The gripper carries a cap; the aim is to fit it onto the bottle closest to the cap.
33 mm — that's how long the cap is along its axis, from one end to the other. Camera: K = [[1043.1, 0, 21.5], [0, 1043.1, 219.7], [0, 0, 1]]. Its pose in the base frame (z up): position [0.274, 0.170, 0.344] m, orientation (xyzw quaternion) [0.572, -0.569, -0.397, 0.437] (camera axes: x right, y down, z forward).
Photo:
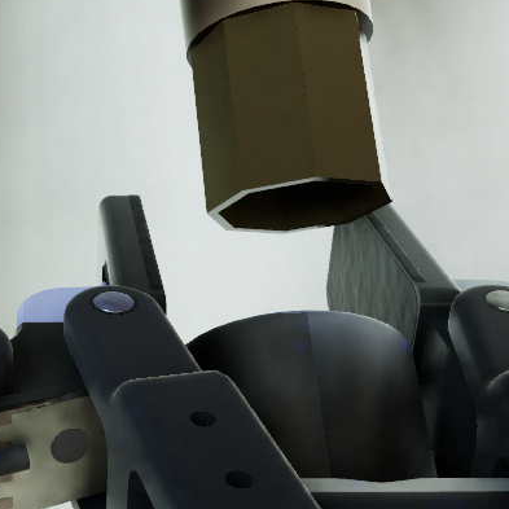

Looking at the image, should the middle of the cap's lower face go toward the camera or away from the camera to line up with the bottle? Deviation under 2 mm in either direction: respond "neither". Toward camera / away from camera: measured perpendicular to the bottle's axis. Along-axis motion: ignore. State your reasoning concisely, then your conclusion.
Leading end at [287, 355], bottle at [299, 208]
Gap along the axis ≈ 21.2 mm
Pushed straight on, it lands at [268, 203]
Its miss has a component of 8.3 px toward the camera
Scale that way ≈ 2.12 px/mm
Offset = 8.3 / 2.12 = 3.9 mm
Answer: Away

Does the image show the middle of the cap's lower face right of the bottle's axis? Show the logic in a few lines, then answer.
Leading end at [287, 355], bottle at [299, 208]
Gap along the axis ≈ 21.2 mm
Pushed straight on, it lands at [268, 203]
Its miss has a component of 29.7 px left
Scale that way ≈ 7.4 px/mm
Offset = 29.7 / 7.4 = 4.0 mm
Answer: No

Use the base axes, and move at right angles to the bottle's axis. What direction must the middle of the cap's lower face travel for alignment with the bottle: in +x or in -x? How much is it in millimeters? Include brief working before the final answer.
Move right ≈ 4.0 mm, along [0.30, -0.95, 0.00]
Move away from the camera ≈ 3.9 mm, along [-0.95, -0.30, 0.00]
x: 4.0 × 0.3 + 3.9 × -0.95 = -2.5 mm
Answer: 2.5 mm -x

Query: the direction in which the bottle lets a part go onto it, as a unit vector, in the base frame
[0.00, 0.00, -1.00]

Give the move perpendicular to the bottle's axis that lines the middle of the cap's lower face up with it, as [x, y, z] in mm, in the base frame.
[-2.5, -5.0, 0.0]

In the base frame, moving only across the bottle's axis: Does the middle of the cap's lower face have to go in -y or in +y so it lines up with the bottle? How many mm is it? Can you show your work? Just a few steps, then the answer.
Move right ≈ 4.0 mm, along [0.30, -0.95, 0.00]
Move away from the camera ≈ 3.9 mm, along [-0.95, -0.30, 0.00]
y: 4.0 × -0.95 + 3.9 × -0.3 = -5.0 mm
Answer: 5.0 mm -y

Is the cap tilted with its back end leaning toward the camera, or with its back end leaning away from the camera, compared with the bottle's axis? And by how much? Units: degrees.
13° toward

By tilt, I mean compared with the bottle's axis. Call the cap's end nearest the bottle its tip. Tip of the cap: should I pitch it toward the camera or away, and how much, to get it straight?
Toward, 13°
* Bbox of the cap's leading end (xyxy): [169, 305, 409, 397]
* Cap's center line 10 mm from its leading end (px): [296, 428]
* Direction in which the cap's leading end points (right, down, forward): [0.01, -0.86, 0.51]
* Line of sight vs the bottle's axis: 73°
